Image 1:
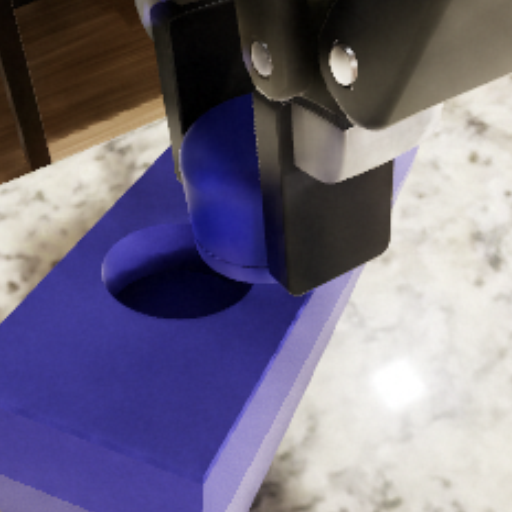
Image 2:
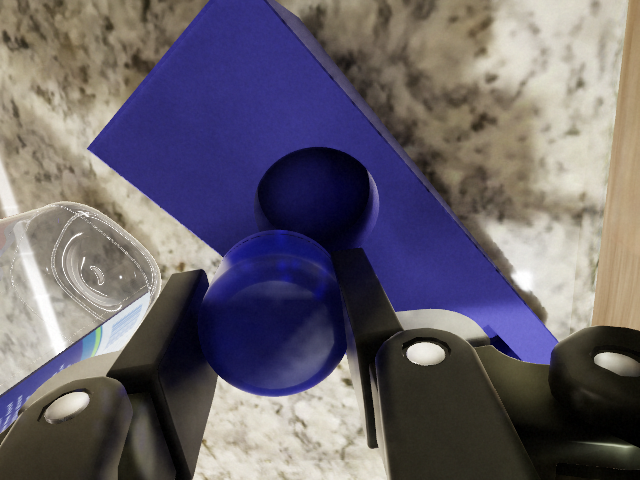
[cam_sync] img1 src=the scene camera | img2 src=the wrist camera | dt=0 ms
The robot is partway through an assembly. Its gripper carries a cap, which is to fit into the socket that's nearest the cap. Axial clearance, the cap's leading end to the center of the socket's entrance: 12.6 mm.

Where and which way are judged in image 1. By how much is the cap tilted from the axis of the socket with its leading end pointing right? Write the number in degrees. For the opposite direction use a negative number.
+10

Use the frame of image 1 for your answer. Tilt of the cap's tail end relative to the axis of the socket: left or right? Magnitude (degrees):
10° left

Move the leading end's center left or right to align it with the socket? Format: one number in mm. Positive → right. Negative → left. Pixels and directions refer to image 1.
-18.5

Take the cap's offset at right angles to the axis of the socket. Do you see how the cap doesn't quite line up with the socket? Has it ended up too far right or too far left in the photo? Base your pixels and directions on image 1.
It's ended up too far right.

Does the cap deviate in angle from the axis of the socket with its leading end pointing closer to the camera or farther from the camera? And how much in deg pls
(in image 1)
5° farther

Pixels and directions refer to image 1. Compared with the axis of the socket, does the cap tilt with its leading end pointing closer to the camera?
no

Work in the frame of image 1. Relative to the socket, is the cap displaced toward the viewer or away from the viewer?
Toward the viewer
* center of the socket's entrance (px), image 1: (179, 268)
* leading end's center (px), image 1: (274, 229)
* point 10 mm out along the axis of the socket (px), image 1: (178, 228)
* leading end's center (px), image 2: (278, 290)
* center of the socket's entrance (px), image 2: (317, 209)
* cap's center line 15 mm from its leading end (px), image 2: (276, 319)
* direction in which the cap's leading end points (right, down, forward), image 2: [-0.07, -0.26, 0.96]
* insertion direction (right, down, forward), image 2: [-0.07, -0.45, 0.89]
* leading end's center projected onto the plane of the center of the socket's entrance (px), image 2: (279, 264)
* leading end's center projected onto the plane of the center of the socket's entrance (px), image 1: (269, 279)

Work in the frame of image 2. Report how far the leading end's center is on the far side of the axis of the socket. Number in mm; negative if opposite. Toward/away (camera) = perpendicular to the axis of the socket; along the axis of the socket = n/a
+15.5

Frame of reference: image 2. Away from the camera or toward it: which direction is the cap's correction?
Toward the camera.
